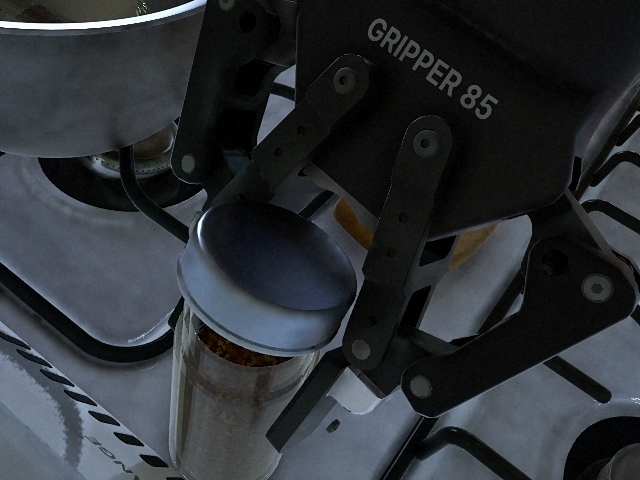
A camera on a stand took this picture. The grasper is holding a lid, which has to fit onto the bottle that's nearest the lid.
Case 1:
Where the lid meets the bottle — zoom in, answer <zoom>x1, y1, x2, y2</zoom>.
<zoom>110, 160, 410, 460</zoom>
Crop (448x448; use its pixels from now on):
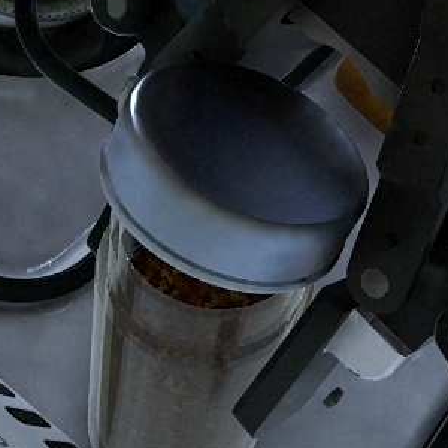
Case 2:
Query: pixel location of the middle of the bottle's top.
(217, 222)
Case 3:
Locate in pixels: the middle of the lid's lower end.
(225, 195)
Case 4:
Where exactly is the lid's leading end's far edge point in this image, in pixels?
(234, 121)
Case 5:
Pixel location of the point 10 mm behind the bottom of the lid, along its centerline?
(246, 153)
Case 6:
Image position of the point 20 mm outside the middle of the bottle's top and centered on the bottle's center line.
(231, 157)
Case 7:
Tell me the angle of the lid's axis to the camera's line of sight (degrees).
52°
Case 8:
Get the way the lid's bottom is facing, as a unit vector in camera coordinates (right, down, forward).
[-0.41, 0.75, 0.52]
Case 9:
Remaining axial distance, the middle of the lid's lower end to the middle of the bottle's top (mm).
9.5 mm
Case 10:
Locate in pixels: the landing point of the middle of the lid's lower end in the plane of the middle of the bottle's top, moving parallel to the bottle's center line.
(218, 224)
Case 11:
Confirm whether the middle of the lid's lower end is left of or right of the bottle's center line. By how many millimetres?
right, 0.4 mm
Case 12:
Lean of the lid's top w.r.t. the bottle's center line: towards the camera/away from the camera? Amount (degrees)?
away, 16°
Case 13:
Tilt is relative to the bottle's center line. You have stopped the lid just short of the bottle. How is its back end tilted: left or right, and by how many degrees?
Right, 12°
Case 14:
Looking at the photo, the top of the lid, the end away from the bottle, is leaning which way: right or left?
right
